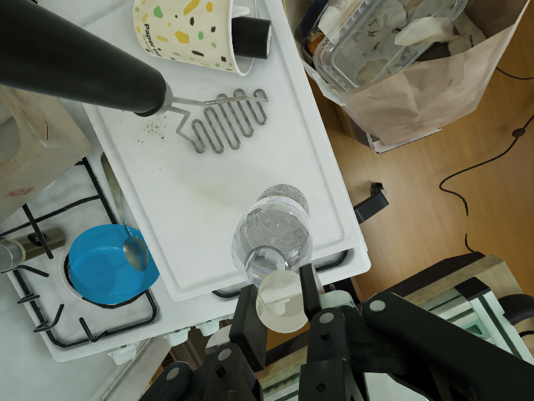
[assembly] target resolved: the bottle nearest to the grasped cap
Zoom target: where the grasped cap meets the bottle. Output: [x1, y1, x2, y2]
[190, 210, 350, 370]
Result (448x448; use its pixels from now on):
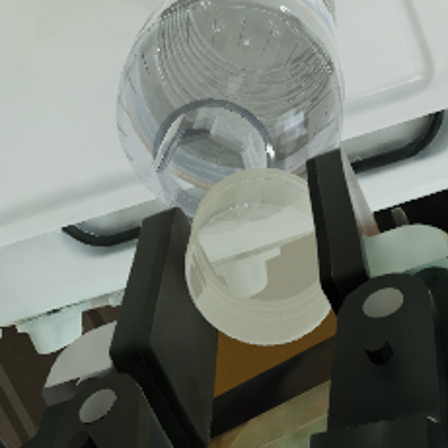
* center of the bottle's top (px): (207, 179)
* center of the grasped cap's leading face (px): (264, 238)
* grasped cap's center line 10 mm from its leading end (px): (262, 265)
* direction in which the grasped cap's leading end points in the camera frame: [0.12, -0.12, 0.99]
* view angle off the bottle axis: 27°
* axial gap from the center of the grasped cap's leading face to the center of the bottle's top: 20.4 mm
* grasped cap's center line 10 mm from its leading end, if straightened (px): (261, 269)
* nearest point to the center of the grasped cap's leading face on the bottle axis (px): (192, 228)
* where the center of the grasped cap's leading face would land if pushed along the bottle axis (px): (270, 187)
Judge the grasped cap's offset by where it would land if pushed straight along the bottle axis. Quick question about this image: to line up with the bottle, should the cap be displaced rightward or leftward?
It should be displaced leftward.
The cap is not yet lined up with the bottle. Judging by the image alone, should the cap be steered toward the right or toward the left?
Toward the left
